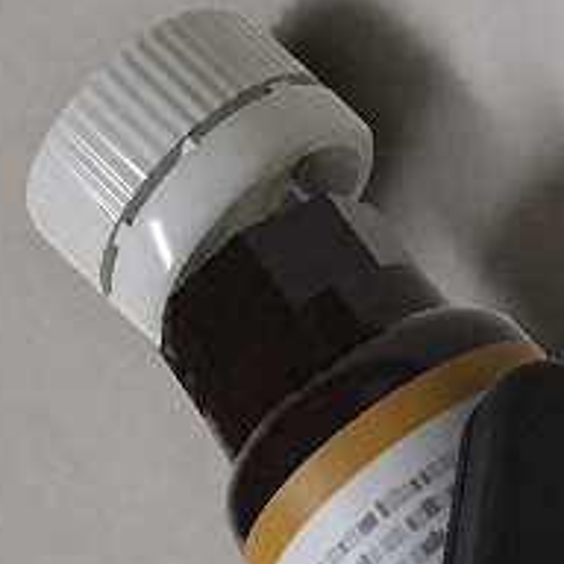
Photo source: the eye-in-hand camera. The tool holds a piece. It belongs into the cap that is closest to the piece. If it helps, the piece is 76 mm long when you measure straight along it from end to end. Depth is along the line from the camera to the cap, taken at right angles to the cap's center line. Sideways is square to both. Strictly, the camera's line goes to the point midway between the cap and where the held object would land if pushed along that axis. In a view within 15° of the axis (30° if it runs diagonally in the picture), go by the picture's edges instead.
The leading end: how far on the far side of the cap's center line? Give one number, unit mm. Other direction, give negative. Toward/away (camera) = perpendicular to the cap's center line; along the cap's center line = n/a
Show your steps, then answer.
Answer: Leading end at (266,277), cap at (270,240)
Gap along the axis ≈ 4.4 mm
Pushed straight in, it lands at (224,237)
Its miss has a component of 35.8 px towards the camera
Scale that way ≈ 4.91 px/mm
Offset = 35.8 / 4.91 = 7.3 mm
So: -7.3
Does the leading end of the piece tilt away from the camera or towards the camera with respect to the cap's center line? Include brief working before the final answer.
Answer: If it were straight, the piece would be seen about 70° from end-on
It's seen about 66° from end-on
Its back end leans 70 - 66 = 4° towards the camera, so its leading end points away from the camera
So: Away
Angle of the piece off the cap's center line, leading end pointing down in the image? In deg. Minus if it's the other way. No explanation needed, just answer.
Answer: -10
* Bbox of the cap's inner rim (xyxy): [175, 144, 359, 334]
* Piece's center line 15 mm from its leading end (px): (386,441)
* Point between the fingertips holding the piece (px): (553,554)
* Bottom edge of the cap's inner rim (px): (182,332)
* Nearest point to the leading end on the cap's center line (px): (311,278)
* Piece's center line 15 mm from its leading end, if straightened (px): (417,420)
